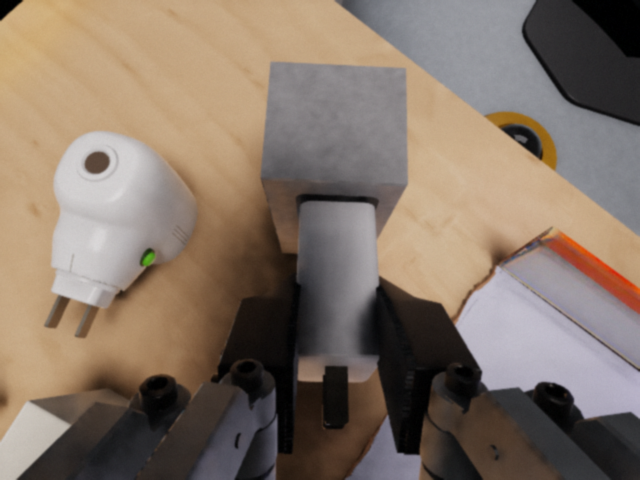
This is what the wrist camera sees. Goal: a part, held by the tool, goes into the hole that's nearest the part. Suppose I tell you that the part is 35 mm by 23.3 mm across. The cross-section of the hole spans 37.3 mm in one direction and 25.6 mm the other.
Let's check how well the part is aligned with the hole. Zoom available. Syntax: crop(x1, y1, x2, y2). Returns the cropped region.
crop(190, 160, 510, 480)
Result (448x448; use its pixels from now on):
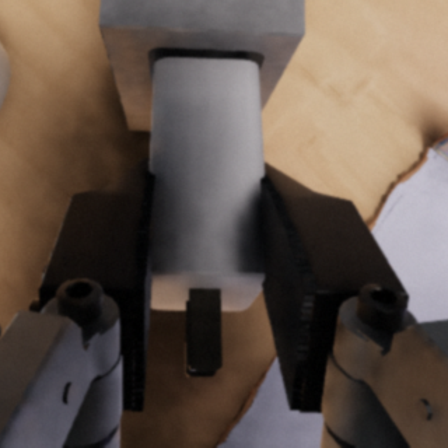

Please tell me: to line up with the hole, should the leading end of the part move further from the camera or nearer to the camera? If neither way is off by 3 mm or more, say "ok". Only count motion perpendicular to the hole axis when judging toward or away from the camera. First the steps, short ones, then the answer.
Leading end at (201, 95), hole at (202, 77)
Gap along the axis ≈ 4.2 mm
Pushed straight in, it lands at (202, 79)
Its miss has a component of 1.4 px further from the camera
Scale that way ≈ 1.34 px/mm
Offset = 1.4 / 1.34 = 1.0 mm
Answer: ok

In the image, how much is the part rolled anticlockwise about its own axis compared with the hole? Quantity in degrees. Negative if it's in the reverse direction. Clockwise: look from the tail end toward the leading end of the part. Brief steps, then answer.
Across its leading end, its midline runs from (153, 93) to (249, 97)
Matched to the hole, that would run from (153, 94) to (249, 96)
So it's rolled about 1° clockwise
Answer: -1

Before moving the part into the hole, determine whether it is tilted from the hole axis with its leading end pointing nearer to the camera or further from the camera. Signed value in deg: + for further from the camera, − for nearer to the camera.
13

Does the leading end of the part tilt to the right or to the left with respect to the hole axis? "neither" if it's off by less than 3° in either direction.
neither

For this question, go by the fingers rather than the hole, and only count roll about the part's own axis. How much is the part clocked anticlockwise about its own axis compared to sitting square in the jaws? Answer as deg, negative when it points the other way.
-1
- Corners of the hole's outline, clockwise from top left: (147, 46), (267, 52), (245, 102), (152, 97)
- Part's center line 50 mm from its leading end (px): (202, 309)
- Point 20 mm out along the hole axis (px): (199, 158)
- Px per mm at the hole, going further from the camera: 1.3
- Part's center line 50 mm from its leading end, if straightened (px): (194, 312)
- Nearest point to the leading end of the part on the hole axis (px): (202, 94)
